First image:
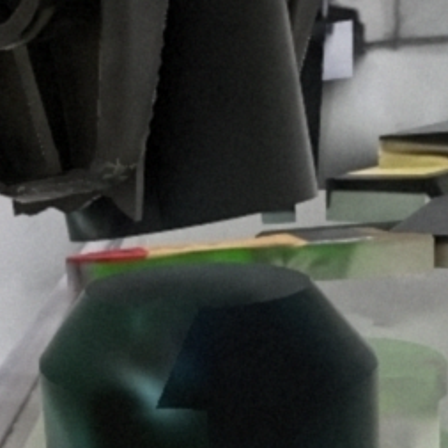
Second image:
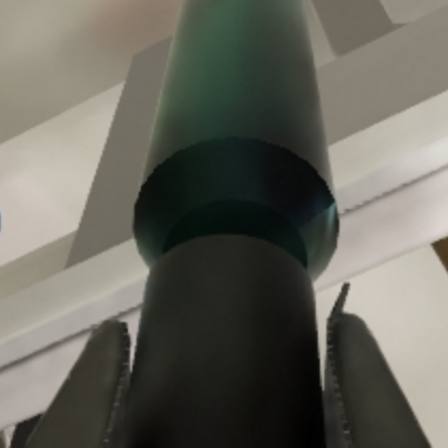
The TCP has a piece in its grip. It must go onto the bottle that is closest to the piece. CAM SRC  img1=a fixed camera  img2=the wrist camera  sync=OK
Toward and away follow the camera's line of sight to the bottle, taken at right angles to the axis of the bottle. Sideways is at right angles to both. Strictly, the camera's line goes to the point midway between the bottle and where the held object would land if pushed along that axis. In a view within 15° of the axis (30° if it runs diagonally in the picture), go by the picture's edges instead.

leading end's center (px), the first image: (187, 218)
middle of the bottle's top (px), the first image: (192, 282)
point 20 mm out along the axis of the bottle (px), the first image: (180, 55)
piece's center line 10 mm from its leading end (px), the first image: (167, 108)
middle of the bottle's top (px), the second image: (234, 261)
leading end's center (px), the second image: (229, 296)
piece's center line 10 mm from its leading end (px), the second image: (226, 371)
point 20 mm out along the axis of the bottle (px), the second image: (229, 391)
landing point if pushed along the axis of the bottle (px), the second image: (230, 264)
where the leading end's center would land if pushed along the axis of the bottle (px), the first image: (190, 281)

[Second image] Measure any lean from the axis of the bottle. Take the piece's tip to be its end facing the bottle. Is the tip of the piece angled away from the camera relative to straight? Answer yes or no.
no

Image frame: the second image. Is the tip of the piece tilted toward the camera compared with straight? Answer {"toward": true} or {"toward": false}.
{"toward": true}

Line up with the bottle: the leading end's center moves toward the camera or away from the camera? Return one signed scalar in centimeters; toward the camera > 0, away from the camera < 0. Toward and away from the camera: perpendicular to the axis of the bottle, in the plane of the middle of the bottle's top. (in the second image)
0.05

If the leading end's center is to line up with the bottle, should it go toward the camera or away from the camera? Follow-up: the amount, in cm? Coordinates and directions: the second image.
0.05 cm toward

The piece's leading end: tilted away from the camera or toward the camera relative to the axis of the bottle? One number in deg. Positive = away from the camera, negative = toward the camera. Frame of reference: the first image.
-4
